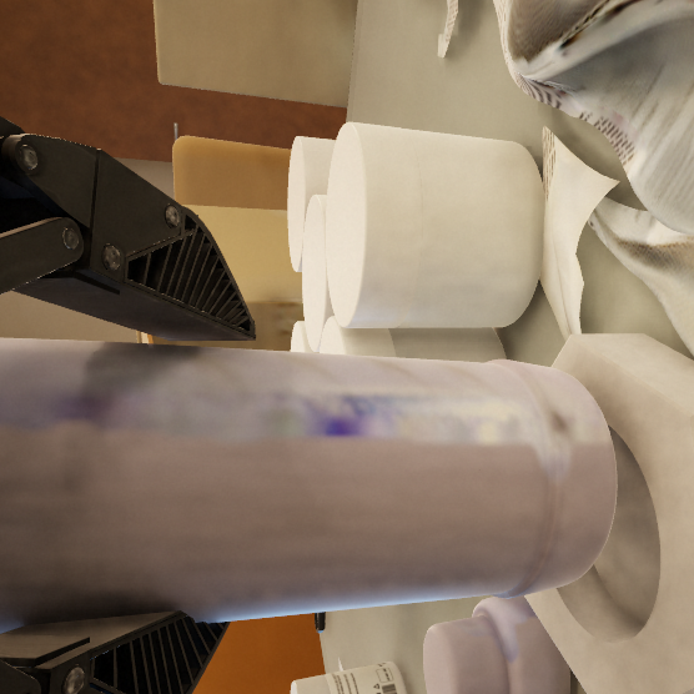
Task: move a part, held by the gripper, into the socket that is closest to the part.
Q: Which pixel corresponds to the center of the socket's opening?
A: [588, 524]
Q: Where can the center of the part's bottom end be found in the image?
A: [555, 473]
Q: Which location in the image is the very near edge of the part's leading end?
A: [619, 462]
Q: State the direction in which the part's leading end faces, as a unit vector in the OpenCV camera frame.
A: [0.89, 0.07, 0.45]
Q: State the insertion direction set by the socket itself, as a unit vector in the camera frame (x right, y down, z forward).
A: [0.93, -0.02, 0.38]
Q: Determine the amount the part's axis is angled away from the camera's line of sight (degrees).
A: 55.3
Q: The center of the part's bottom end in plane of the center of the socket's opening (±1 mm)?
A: No
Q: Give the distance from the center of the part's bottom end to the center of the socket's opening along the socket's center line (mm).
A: 11
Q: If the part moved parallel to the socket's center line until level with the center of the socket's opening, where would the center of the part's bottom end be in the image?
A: [583, 471]
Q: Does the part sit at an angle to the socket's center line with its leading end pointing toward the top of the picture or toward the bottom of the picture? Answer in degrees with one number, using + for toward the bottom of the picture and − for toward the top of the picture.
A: 3.5
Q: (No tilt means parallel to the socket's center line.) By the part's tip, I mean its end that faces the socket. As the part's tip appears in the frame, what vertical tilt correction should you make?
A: Tip tilted up
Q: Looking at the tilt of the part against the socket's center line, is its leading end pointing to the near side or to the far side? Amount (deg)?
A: 5.9 degrees to the far side
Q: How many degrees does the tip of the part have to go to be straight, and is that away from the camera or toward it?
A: 5.9°, toward the camera
